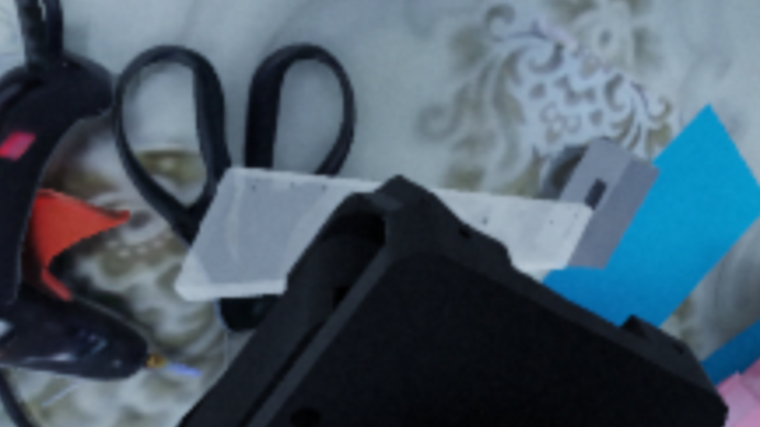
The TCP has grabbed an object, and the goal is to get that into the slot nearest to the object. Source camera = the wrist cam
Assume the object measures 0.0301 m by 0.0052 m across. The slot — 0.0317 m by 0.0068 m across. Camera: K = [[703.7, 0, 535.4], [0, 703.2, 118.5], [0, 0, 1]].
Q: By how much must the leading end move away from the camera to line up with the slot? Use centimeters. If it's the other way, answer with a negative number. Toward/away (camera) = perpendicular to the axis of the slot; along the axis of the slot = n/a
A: -0.22
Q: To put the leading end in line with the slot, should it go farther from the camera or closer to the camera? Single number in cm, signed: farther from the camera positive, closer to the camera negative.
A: -0.22
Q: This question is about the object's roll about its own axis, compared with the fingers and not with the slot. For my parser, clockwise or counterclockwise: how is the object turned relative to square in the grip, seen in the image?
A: counterclockwise
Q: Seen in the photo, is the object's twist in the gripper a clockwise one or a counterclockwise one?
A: It's a counterclockwise twist.
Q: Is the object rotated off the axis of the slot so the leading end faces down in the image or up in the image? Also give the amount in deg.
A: 3° up
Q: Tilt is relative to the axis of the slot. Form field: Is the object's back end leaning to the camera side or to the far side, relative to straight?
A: The back end leans 3° to the camera side.
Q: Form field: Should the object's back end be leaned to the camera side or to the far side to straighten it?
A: The back end should be leaned 3° to the far side.
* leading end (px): (574,236)
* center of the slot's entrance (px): (585,211)
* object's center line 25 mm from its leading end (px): (549,236)
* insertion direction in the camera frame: [0.50, 0.20, 0.84]
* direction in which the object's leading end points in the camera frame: [0.46, 0.15, 0.87]
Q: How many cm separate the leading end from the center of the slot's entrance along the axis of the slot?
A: Hard to tell at this size: probably 0.00 to 3.00 cm. A closer look would help.
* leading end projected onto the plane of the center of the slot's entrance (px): (577,236)
